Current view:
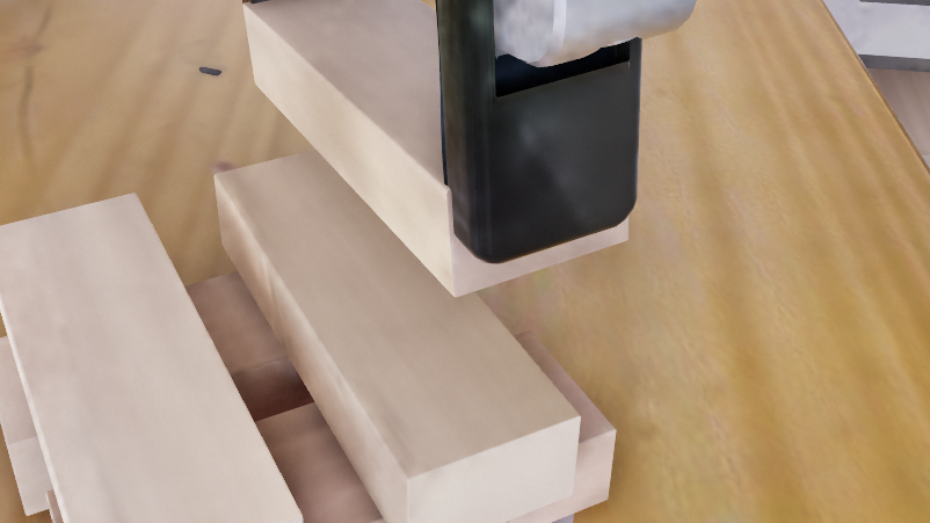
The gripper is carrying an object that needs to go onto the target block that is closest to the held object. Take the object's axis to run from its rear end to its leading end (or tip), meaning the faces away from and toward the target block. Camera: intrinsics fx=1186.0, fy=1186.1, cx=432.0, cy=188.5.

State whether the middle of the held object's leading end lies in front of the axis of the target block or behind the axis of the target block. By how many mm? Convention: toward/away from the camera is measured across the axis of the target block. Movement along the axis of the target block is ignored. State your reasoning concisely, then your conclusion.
Leading end at (414, 151), target block at (372, 278)
Gap along the axis ≈ 15.4 mm
Pushed straight on, it lands at (414, 236)
Its miss has a component of 41.0 px away from the viewer
Scale that way ≈ 3.99 px/mm
Offset = 41.0 / 3.99 = 10.3 mm
=> behind, 10.3 mm
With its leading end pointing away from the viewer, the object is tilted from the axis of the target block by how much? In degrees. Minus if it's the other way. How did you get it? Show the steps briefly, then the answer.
Leading end at (414, 151)
10 mm back along its center line: (408, 88)
If it were straight, that would be at (413, 91)
The difference has a component of 2.9 px away from the viewer
At about 3.39 px/mm, that's 2.9 / 3.39 = 0.9 mm
Its rear end leans asin(0.9 / 10) = 5° that way, so its leading end points toward the viewer
=> -5
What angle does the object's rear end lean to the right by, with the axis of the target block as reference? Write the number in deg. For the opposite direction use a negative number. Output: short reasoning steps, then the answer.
Leading end at (414, 151)
10 mm back along its center line: (408, 88)
If it were straight, that would be at (413, 91)
The difference has a component of 5.0 px to the left
At about 7.03 px/mm, that's 5.0 / 7.03 = 0.7 mm
Its rear end leans asin(0.7 / 10) = 4° that way, so its leading end points to the right
=> -4
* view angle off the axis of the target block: 52 degrees
